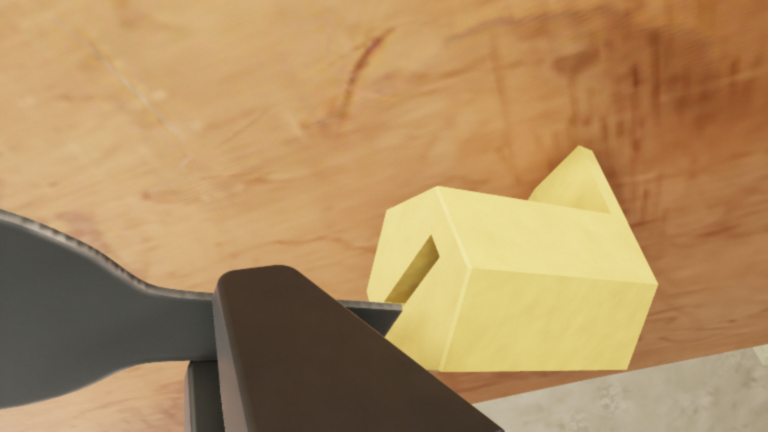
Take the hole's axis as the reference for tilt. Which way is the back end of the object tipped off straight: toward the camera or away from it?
The back end is tipped away from the camera.
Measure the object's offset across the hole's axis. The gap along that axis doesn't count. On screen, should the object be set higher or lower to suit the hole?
higher
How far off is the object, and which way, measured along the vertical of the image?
8.4 mm toward the bottom
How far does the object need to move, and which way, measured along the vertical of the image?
8.4 mm toward the top
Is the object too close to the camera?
Yes.
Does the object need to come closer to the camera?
No.
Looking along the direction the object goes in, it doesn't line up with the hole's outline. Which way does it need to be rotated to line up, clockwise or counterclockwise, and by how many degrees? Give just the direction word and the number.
counterclockwise 2
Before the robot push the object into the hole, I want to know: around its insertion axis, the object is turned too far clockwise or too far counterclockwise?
Too far clockwise
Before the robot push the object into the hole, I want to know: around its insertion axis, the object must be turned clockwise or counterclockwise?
Counterclockwise
